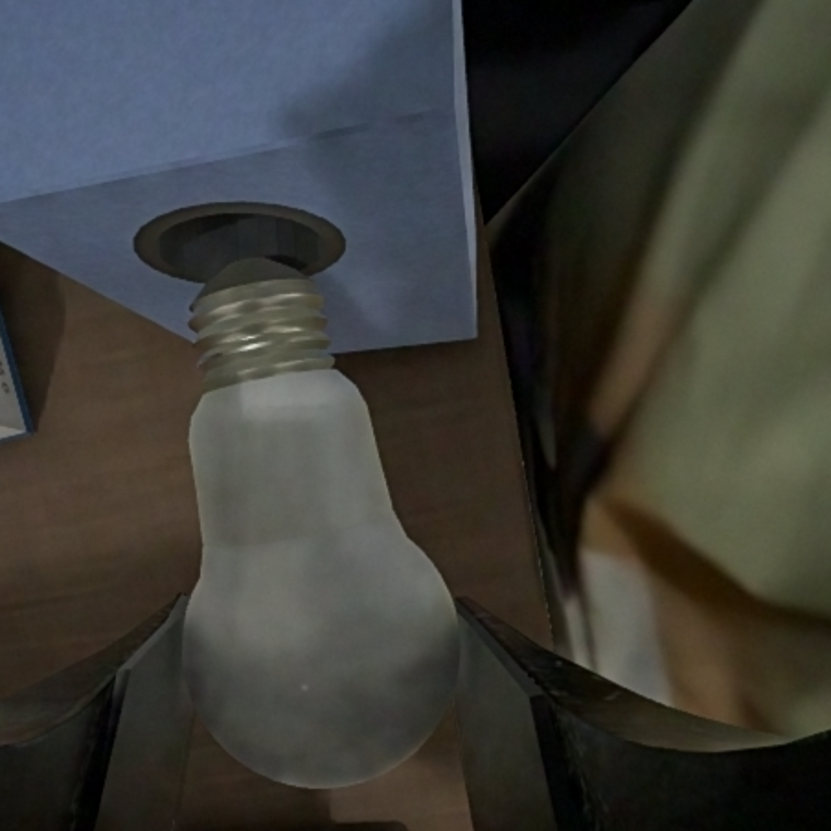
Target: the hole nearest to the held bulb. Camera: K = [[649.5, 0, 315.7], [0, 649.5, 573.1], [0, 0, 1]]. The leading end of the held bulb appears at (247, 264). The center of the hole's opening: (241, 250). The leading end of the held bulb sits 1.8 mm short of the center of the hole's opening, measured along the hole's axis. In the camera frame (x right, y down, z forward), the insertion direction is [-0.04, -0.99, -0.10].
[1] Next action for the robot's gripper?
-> Tilt the held bulb's rear end 8.8° to the left and 5.8° nearer to the camera, pivoting on its leading end. Move the held bulb 1.6 mm nearer to the camera. Then push it straight in.
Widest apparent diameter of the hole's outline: 170 px
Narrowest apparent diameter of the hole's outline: 68 px
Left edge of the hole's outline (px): (155, 251)
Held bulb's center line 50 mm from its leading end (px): (298, 528)
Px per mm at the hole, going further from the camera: 2.2
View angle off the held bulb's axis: 76.2°
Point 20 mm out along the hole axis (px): (247, 363)
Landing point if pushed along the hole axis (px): (246, 254)
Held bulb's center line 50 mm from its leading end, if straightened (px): (260, 535)
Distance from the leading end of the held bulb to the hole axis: 1.8 mm
